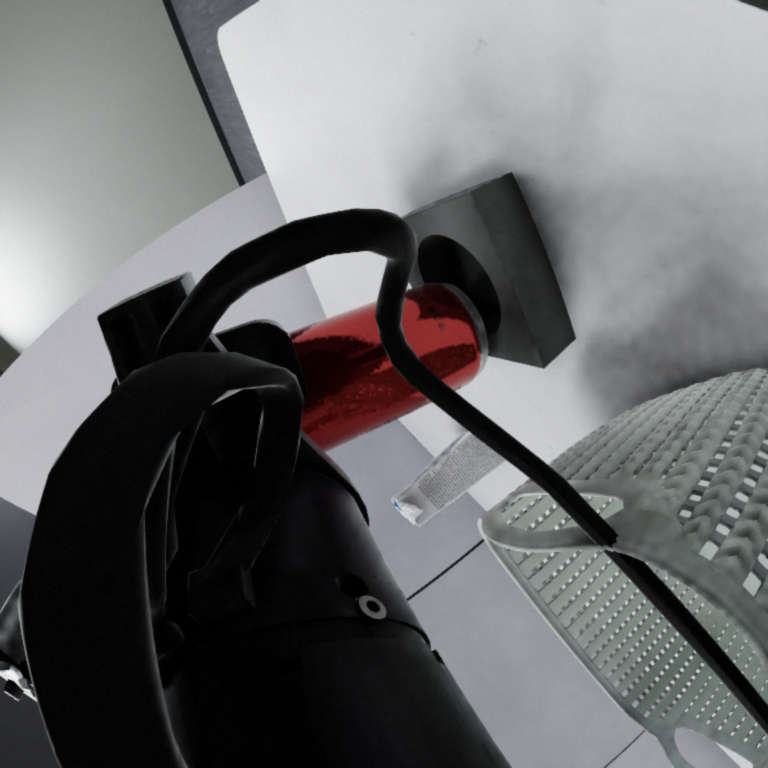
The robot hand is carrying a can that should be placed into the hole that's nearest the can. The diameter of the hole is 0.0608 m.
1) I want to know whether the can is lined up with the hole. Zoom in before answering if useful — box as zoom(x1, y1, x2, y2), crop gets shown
zoom(220, 150, 570, 500)
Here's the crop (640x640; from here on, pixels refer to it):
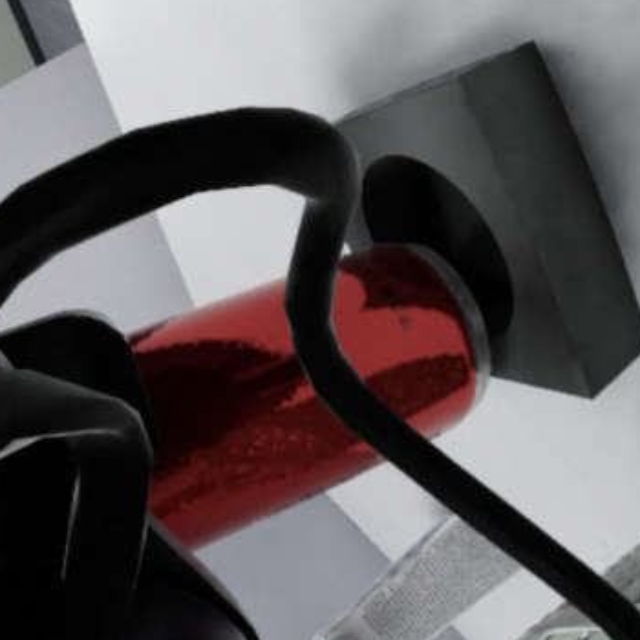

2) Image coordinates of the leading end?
(433,328)

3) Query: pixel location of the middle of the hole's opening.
(432,252)

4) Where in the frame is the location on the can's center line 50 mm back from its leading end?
(283,390)

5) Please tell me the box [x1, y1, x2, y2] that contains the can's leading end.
[382, 242, 493, 412]

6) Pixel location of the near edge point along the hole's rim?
(479,213)

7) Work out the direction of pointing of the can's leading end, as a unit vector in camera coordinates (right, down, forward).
[0.87, -0.38, 0.31]

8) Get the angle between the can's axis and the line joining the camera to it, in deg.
59°

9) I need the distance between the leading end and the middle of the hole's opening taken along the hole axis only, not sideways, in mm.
7.1 mm

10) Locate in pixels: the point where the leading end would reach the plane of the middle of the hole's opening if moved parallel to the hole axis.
(450,316)

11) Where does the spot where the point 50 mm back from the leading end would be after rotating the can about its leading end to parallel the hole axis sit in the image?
(299,427)

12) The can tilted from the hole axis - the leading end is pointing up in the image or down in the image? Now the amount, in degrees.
Down, 12°

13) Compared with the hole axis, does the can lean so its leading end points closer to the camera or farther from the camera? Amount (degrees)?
Farther, 5°

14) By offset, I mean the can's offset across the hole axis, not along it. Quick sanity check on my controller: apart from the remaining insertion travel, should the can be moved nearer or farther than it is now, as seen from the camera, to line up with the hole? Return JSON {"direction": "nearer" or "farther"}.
{"direction": "nearer"}

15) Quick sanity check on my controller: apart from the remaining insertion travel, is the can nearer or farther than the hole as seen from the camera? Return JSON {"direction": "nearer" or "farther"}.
{"direction": "farther"}

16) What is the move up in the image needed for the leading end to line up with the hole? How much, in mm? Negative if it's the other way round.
18.0

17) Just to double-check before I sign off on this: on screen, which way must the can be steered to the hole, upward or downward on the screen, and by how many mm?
Upward, 18.0 mm
